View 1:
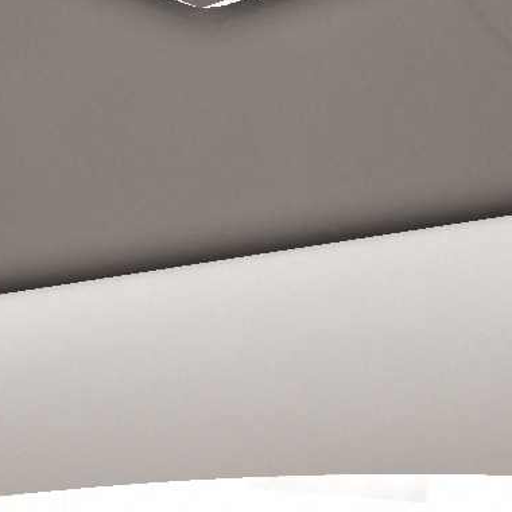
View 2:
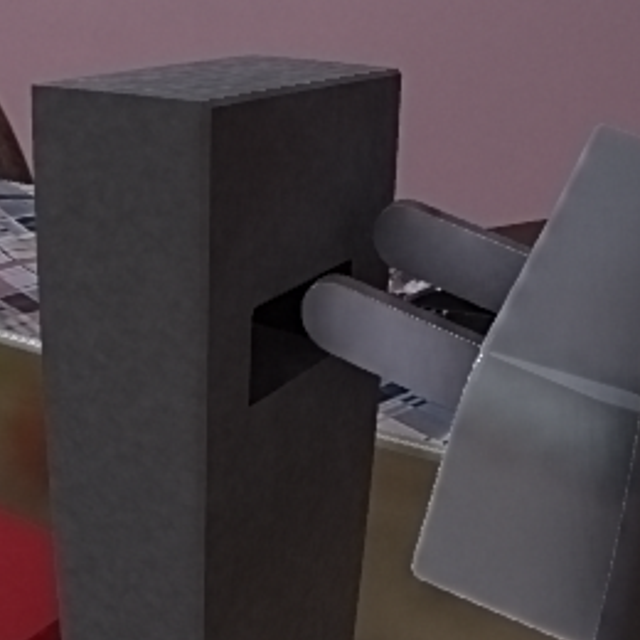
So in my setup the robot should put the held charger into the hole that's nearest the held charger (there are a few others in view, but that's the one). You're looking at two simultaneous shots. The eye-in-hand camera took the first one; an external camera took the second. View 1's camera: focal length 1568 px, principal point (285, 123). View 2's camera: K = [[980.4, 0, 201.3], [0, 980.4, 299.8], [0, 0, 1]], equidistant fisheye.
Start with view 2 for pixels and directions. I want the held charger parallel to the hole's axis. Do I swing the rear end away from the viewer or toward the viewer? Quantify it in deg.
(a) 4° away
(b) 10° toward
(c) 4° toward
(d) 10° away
b
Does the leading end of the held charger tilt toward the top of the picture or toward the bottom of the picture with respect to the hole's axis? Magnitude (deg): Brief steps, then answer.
Leading end at (340, 260)
20 mm back along its center line: (585, 351)
If it were straight, that would be at (590, 314)
The difference has a component of 36.1 px toward the bottom of the picture
At about 14.09 px/mm, that's 36.1 / 14.09 = 2.6 mm
Its rear end leans asin(2.6 / 20) = 7° that way, so its leading end points toward the top of the picture
=> Up, 7°
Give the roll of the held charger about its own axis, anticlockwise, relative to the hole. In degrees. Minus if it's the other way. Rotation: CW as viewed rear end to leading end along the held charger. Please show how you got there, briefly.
Across its leading end, its midline runs from (336, 288) to (344, 231)
Matched to the hole, that would run from (332, 292) to (348, 227)
So it's rolled about 14° anticlockwise
=> 14
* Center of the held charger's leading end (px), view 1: (317, 487)
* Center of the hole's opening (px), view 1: (338, 464)
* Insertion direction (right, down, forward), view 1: [-0.06, 0.89, 0.44]
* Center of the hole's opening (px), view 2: (303, 328)
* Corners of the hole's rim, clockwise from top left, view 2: (251, 308), (352, 257), (346, 344), (248, 407)
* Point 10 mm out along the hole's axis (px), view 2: (419, 357)
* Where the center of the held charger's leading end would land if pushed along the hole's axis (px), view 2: (317, 255)
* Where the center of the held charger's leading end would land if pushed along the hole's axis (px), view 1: (315, 508)
